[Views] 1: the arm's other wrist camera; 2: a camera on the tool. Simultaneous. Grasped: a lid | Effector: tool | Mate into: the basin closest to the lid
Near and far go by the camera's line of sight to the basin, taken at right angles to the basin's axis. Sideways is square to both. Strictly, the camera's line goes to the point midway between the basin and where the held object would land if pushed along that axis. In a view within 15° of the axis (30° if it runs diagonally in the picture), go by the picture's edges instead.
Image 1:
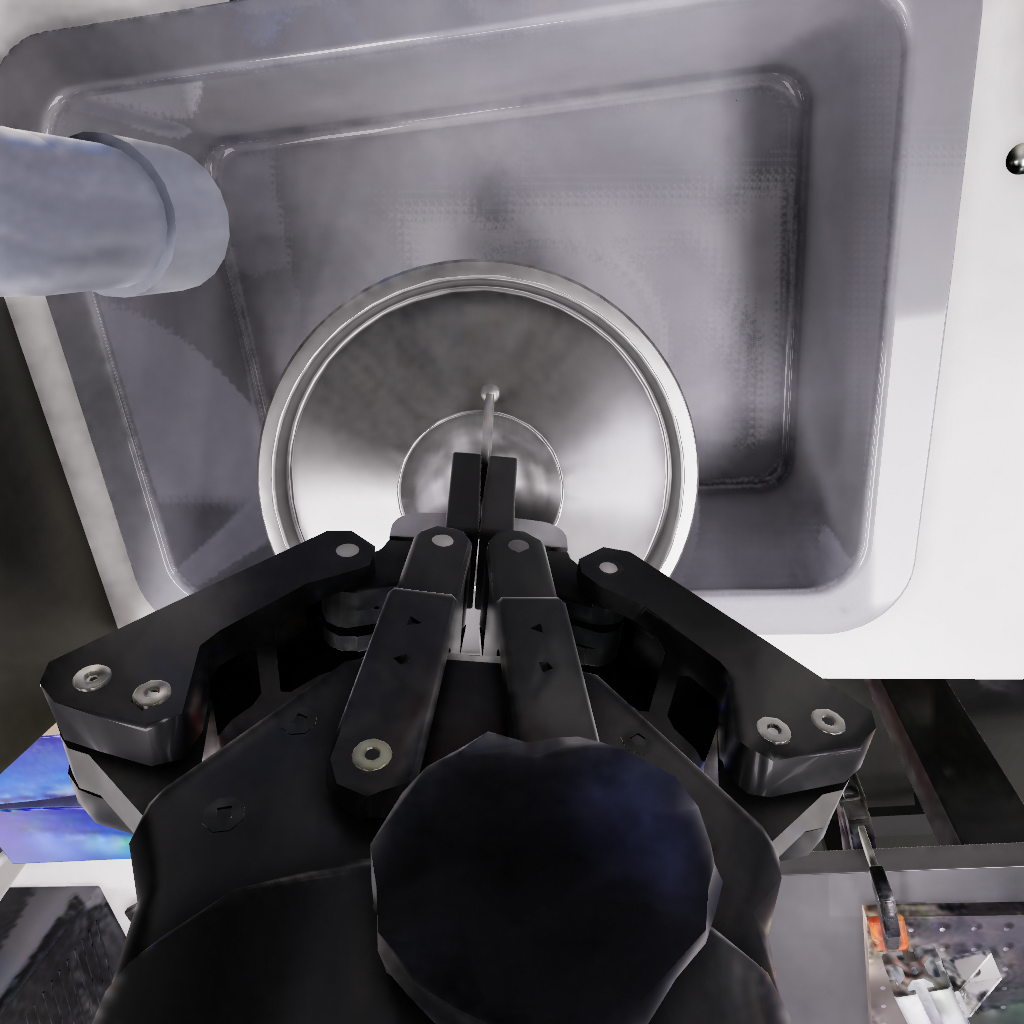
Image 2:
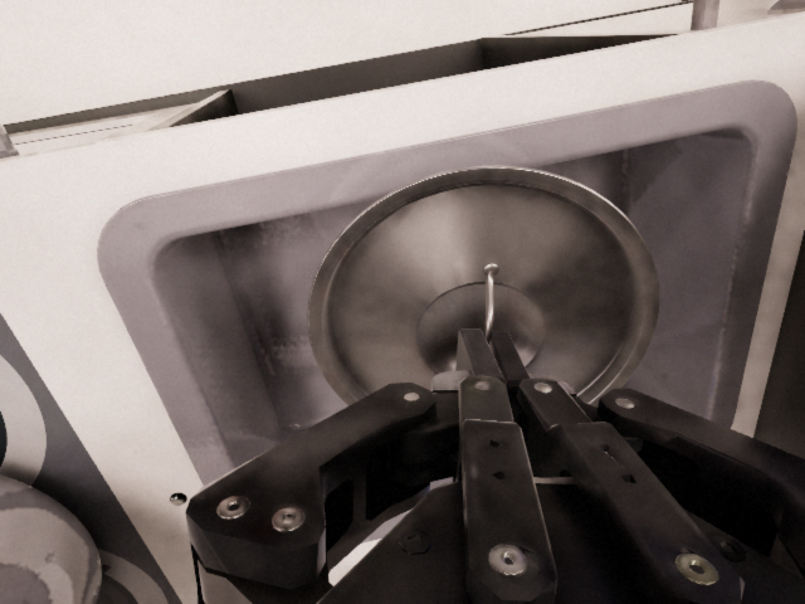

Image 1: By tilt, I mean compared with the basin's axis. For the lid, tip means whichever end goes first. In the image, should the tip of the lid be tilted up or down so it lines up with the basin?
up
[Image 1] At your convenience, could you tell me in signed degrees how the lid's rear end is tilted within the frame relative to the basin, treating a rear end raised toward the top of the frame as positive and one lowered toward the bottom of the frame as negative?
+6°
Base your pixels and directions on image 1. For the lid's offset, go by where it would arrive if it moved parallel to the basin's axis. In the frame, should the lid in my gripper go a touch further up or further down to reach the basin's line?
up
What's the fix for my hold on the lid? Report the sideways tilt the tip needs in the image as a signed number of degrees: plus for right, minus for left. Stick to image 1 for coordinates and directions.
11°
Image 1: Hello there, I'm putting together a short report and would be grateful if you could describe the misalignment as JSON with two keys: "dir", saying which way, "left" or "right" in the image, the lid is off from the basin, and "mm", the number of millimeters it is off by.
{"dir": "right", "mm": 7.3}
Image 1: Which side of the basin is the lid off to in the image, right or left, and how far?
Right, 7.3 mm
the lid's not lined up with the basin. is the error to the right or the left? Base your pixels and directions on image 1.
to the right
